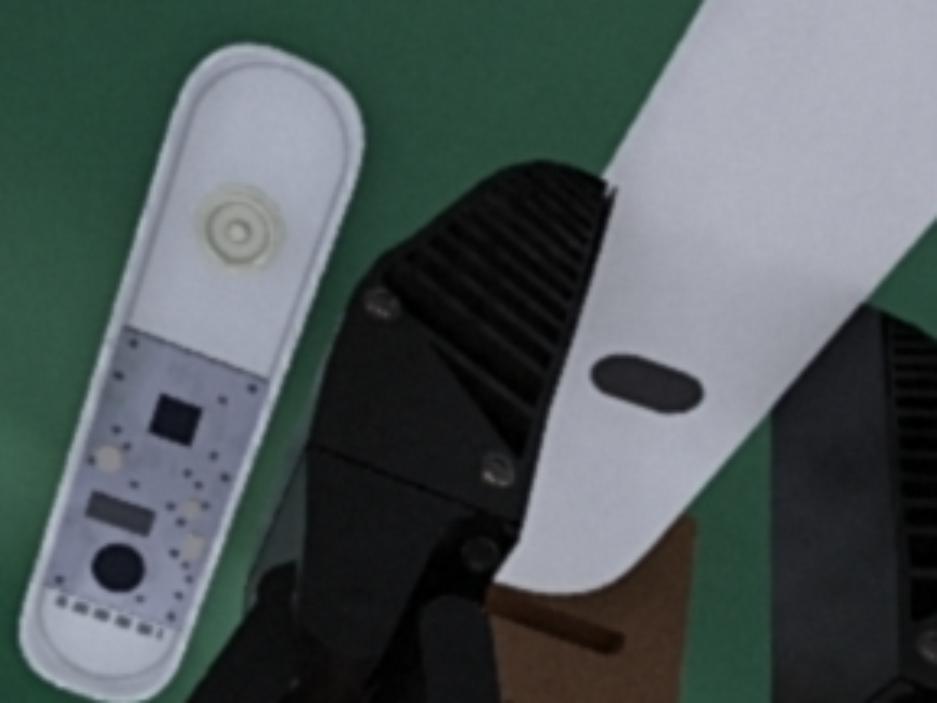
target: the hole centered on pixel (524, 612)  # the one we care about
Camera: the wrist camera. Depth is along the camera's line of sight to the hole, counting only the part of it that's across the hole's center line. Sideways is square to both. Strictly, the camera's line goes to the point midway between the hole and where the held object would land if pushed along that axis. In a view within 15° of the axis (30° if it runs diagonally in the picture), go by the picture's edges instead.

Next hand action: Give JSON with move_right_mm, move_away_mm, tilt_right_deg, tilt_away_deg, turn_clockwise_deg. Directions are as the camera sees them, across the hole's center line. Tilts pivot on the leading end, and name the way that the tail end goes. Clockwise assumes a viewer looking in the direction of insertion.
{"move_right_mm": 7.4, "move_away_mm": -0.1, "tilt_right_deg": 0, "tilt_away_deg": 0, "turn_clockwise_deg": 5}

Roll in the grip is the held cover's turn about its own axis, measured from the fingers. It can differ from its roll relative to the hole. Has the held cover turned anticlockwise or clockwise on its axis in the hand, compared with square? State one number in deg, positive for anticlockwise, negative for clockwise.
6
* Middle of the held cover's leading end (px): (498, 575)
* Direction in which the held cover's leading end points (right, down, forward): [-0.38, 0.49, 0.79]
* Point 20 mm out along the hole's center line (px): (568, 554)
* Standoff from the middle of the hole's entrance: 3.9 mm
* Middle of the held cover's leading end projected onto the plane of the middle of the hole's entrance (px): (491, 587)
